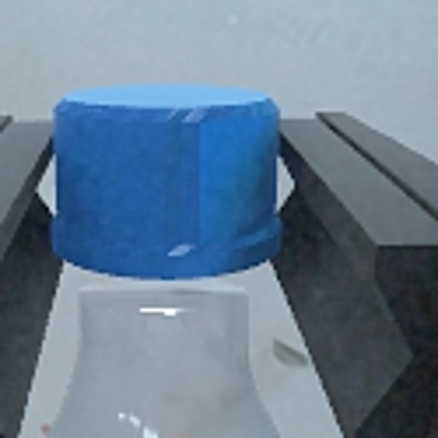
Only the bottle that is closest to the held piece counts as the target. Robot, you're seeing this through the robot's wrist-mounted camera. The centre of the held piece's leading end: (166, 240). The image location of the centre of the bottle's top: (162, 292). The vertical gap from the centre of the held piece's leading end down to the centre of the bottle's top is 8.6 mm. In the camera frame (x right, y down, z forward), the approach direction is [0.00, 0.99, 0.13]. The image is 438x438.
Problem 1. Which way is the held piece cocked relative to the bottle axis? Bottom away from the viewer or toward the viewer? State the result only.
away
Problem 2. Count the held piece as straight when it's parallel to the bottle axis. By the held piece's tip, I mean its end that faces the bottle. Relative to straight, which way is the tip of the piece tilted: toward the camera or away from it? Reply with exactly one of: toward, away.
away
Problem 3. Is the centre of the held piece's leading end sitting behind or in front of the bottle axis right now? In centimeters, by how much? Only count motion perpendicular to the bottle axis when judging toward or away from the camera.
Hard to tell from this view: probably between 1.40 cm in front and 0.30 cm in front. I'd look again from closer, or from another side.
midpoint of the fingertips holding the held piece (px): (165, 187)
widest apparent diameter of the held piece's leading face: 229 px
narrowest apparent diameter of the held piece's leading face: 71 px
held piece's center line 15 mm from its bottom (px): (166, 136)
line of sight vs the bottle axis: 78°
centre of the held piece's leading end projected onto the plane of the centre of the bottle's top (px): (166, 299)
